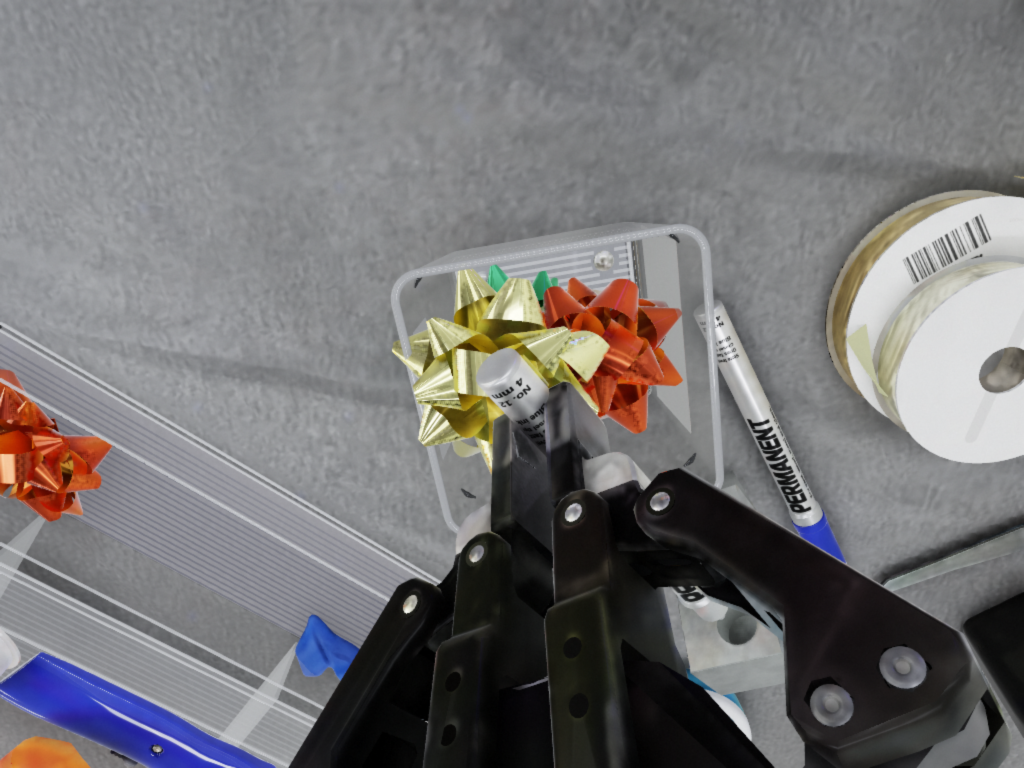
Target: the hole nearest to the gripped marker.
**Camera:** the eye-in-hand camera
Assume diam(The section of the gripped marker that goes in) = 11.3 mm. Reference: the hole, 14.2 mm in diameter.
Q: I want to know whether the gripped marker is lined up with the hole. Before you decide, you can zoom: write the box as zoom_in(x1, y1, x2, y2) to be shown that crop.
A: zoom_in(680, 590, 780, 690)
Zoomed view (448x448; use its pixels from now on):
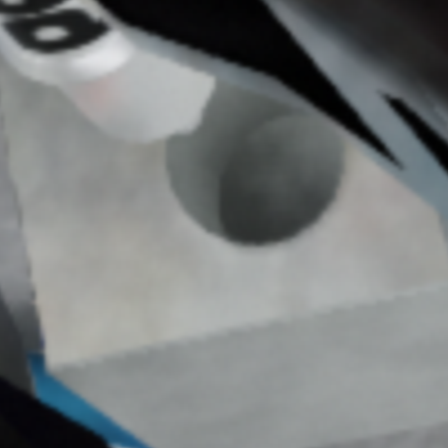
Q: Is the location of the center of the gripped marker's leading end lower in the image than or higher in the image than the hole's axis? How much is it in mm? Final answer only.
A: higher, 2 mm
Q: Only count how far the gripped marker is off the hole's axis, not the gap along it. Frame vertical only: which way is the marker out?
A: Toward the top
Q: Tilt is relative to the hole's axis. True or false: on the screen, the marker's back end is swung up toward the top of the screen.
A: True
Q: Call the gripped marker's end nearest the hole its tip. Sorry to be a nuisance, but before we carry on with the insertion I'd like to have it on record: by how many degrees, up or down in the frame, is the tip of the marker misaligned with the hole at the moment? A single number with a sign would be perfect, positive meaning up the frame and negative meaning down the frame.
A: -7°
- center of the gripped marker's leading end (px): (189, 120)
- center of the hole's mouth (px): (253, 153)
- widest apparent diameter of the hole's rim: 183 px
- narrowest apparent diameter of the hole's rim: 178 px
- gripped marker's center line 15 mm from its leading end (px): (109, 32)
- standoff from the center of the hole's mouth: 4 mm
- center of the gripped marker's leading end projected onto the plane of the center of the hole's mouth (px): (209, 138)
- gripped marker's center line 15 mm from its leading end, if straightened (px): (118, 54)
